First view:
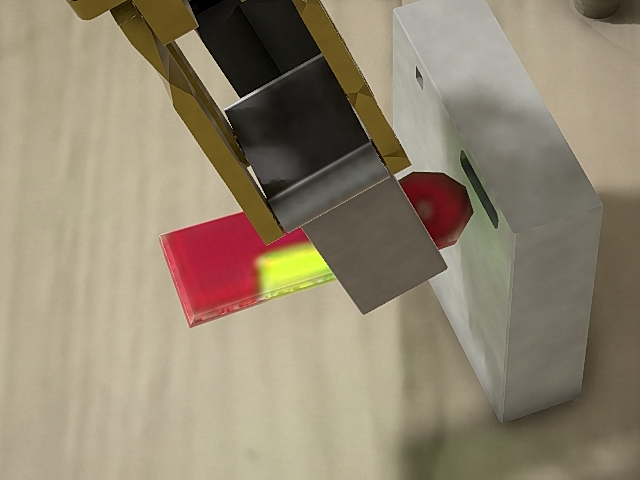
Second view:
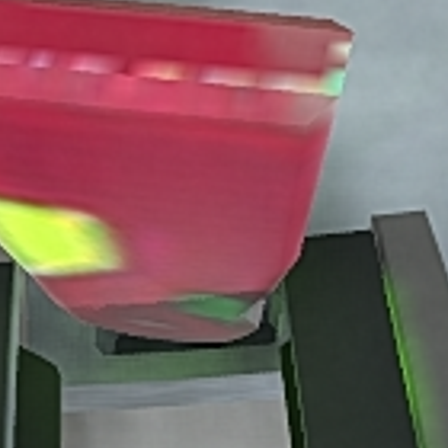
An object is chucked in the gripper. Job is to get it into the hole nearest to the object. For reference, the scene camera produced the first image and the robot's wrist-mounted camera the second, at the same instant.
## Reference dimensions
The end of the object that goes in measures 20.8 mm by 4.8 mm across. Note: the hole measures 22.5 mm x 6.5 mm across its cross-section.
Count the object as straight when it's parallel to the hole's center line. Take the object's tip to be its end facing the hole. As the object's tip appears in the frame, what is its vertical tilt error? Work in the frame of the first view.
Tip tilted down
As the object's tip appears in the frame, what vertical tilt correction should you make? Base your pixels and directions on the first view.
Tip tilted up
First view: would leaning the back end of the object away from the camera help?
yes
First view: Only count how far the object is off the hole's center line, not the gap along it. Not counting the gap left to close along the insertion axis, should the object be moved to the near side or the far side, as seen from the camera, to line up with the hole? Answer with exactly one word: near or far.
far
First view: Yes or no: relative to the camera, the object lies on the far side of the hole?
No
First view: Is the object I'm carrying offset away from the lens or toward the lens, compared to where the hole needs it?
It's offset toward the lens.
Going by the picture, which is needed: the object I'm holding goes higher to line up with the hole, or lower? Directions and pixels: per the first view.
higher
